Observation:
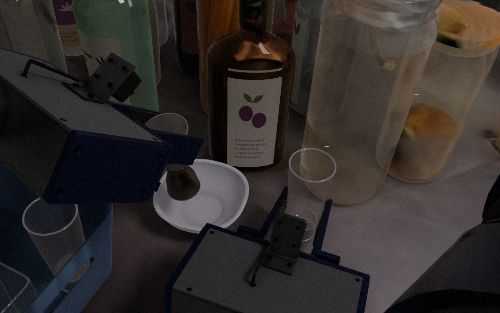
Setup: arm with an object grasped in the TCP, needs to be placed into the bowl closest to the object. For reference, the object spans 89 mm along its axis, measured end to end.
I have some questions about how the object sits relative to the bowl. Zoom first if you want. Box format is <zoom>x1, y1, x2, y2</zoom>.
<zoom>40, 80, 270, 310</zoom>
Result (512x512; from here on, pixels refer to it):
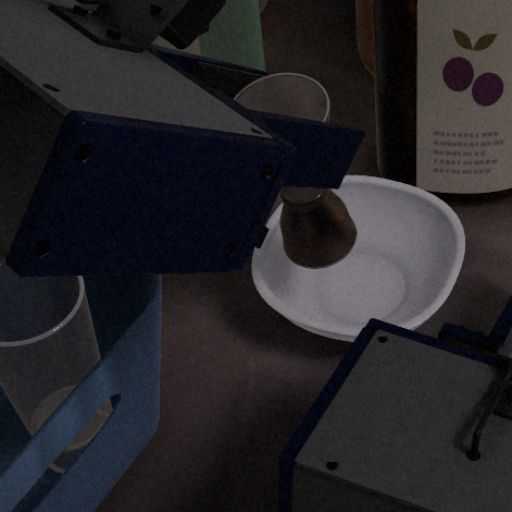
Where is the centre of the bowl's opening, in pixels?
[359, 248]
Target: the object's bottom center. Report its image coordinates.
[320, 237]
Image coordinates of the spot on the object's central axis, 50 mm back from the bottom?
[298, 172]
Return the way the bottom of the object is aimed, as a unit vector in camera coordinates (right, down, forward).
[0.08, 0.61, 0.79]
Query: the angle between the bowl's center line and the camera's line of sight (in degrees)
41°
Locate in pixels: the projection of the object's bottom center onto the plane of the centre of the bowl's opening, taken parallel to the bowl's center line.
[323, 271]
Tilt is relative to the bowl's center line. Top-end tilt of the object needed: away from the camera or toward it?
The top end needs tilting 6° away from the camera.
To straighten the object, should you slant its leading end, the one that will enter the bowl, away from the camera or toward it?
toward
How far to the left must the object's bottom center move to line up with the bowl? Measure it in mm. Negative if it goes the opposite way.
-18.5
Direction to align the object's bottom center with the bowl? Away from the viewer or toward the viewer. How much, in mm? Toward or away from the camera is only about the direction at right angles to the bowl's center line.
away, 12.3 mm
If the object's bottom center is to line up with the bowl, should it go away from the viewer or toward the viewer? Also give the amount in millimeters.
away, 12.3 mm
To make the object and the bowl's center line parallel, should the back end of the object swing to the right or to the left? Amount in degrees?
right, 8°
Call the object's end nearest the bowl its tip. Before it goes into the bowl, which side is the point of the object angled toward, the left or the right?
It's angled toward the right.
